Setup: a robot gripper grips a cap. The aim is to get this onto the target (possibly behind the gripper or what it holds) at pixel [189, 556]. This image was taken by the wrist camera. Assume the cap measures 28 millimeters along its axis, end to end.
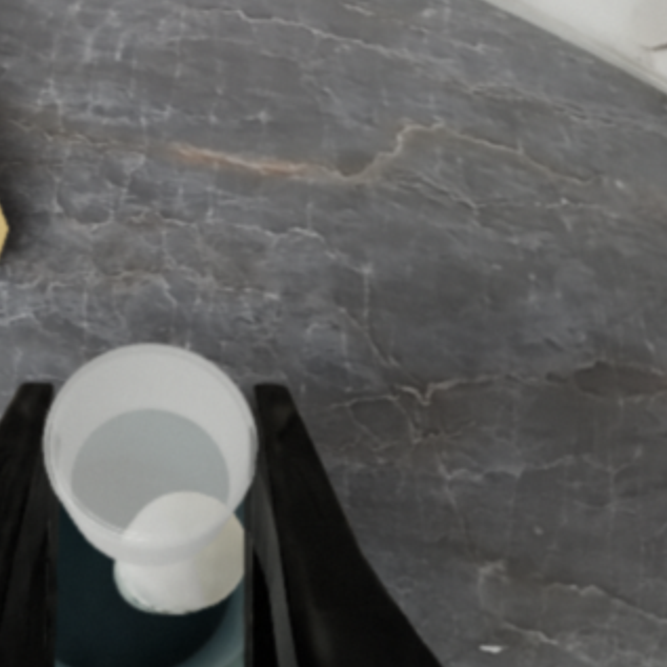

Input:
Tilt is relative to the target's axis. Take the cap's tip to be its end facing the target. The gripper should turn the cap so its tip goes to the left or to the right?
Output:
So the tip goes to the left.
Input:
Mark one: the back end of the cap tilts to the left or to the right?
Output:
left
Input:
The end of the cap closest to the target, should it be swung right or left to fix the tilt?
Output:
It should be swung left.
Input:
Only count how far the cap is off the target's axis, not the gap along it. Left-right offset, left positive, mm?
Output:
9 mm
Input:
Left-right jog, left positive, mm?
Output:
-9 mm
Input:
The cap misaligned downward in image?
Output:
No
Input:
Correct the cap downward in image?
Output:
Yes
